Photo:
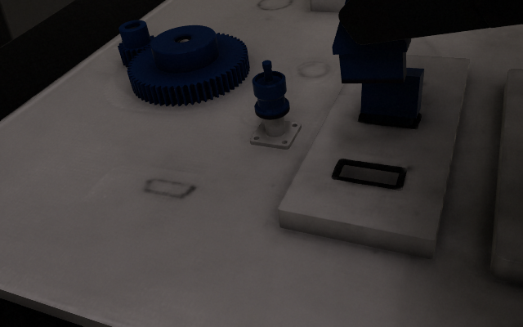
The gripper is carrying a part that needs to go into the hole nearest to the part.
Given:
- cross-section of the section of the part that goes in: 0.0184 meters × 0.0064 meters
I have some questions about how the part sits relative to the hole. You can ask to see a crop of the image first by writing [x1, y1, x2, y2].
[240, 0, 460, 220]
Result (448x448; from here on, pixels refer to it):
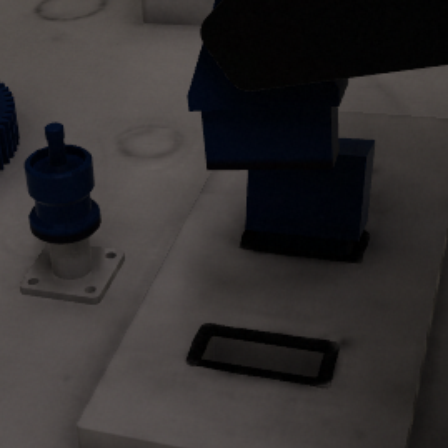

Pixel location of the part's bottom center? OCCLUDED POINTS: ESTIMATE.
[272, 160]

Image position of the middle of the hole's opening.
[262, 354]

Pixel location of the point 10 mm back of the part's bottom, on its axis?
[268, 96]

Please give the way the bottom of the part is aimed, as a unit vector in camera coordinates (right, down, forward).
[0.18, 0.84, 0.51]

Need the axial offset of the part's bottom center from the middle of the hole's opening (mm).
35.2 mm

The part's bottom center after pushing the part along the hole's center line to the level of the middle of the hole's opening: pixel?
[268, 344]

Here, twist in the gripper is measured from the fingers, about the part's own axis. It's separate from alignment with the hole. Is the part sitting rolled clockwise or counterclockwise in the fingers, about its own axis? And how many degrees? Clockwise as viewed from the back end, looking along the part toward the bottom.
counterclockwise, 2°

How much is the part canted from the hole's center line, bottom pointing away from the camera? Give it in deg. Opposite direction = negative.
-6

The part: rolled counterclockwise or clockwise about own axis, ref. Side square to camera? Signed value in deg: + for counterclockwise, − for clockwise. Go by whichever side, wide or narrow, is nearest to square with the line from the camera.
-12

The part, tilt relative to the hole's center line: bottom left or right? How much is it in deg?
right, 5°

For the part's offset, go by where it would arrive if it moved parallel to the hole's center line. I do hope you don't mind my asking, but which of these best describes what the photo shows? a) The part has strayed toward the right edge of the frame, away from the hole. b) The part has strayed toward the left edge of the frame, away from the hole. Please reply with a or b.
a

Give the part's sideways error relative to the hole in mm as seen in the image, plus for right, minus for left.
+0.9 mm

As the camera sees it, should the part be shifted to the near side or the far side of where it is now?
the near side

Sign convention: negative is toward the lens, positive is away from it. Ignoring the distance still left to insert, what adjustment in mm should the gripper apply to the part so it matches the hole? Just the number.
-2.5

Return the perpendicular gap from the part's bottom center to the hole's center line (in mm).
2.7 mm
